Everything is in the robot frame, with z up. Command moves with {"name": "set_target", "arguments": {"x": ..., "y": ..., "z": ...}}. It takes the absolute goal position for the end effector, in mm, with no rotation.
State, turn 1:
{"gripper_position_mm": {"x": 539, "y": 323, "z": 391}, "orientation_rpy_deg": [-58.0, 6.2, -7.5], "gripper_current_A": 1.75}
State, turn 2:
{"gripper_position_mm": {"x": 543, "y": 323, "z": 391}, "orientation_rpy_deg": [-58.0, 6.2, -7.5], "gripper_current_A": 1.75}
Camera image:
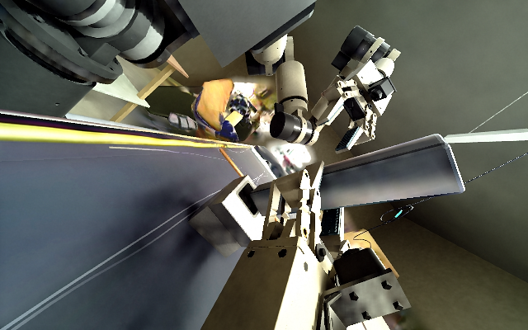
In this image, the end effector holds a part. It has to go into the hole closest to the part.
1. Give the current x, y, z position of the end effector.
{"x": 543, "y": 323, "z": 391}

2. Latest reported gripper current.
1.75 A

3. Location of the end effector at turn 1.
{"x": 539, "y": 323, "z": 391}
